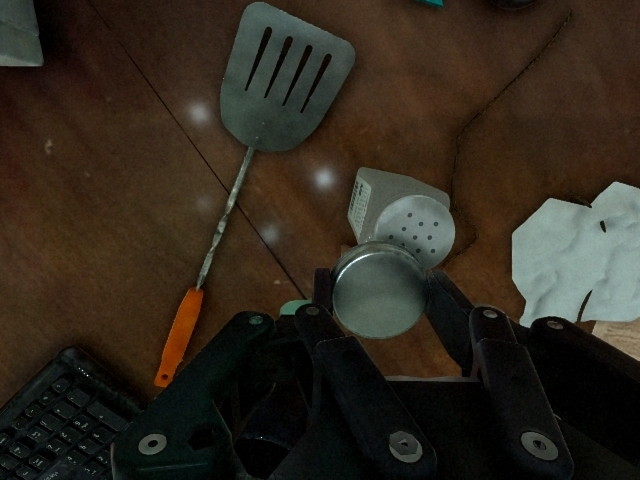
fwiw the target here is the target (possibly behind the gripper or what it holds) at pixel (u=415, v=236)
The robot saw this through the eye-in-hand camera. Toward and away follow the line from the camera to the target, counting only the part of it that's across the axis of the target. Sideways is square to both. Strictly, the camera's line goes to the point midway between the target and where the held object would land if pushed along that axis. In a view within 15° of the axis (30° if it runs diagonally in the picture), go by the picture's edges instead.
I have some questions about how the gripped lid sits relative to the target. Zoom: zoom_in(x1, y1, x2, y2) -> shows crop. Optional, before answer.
zoom_in(220, 120, 520, 420)
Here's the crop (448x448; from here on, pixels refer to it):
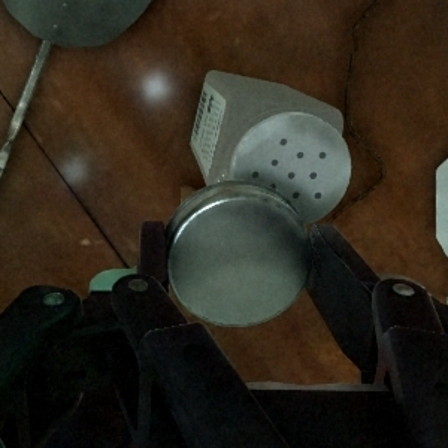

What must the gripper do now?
Move the gripped lid 27.5 mm to the right and 5.7 mm toward the viewer. Then guide it straight on.
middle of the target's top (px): [291, 173]
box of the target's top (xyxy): [232, 114, 351, 229]
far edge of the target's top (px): [319, 221]
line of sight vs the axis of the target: 22°
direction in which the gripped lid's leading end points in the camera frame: [-0.01, -0.31, 0.95]
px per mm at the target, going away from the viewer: 2.9
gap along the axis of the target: 14.6 mm
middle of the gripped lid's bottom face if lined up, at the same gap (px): [304, 187]
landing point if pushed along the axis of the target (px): [227, 229]
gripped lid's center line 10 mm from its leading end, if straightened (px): [239, 261]
